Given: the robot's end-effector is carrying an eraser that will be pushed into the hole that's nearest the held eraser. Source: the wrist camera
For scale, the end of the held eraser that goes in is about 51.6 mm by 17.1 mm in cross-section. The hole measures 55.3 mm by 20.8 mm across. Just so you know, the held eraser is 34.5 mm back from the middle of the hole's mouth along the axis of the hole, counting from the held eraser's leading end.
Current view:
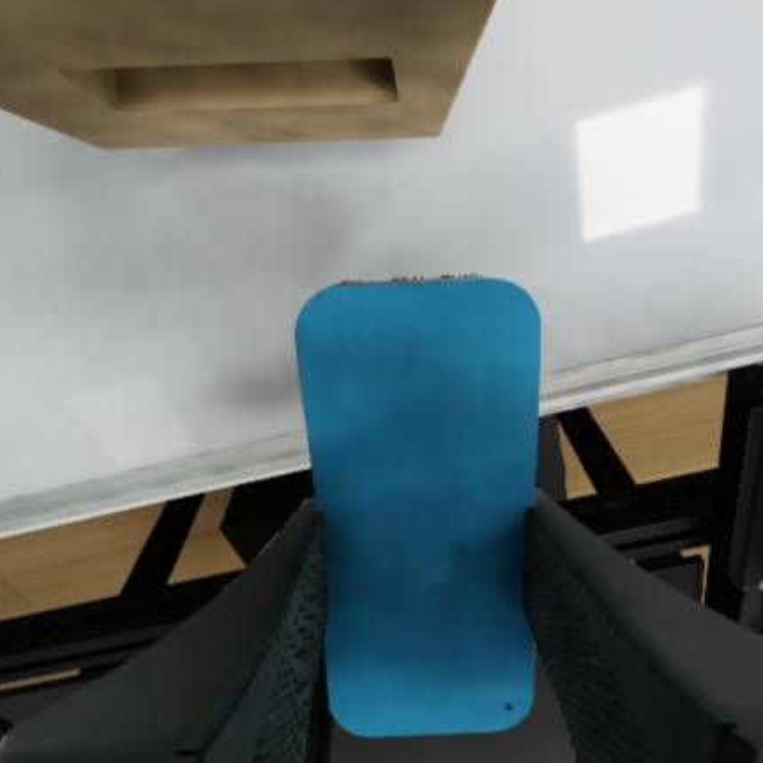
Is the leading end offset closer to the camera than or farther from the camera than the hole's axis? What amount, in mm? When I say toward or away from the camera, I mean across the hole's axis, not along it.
farther, 4.7 mm

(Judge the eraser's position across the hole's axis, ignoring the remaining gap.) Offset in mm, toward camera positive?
-4.7 mm

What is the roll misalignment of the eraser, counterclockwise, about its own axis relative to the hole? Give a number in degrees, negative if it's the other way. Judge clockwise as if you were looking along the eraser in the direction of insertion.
1

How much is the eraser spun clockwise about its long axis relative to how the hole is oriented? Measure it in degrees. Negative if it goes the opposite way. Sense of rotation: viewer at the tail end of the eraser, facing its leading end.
-1

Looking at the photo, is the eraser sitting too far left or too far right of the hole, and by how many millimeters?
Too far right, 30.0 mm

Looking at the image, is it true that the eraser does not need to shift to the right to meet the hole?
Yes
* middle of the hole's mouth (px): [244, 88]
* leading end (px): [414, 276]
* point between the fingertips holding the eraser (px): [423, 523]
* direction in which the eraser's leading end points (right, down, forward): [-0.04, -0.98, -0.21]
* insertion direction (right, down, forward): [-0.04, -0.98, -0.20]
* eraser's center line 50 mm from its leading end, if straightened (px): [421, 495]
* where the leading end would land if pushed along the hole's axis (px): [408, 97]
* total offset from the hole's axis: 30.4 mm
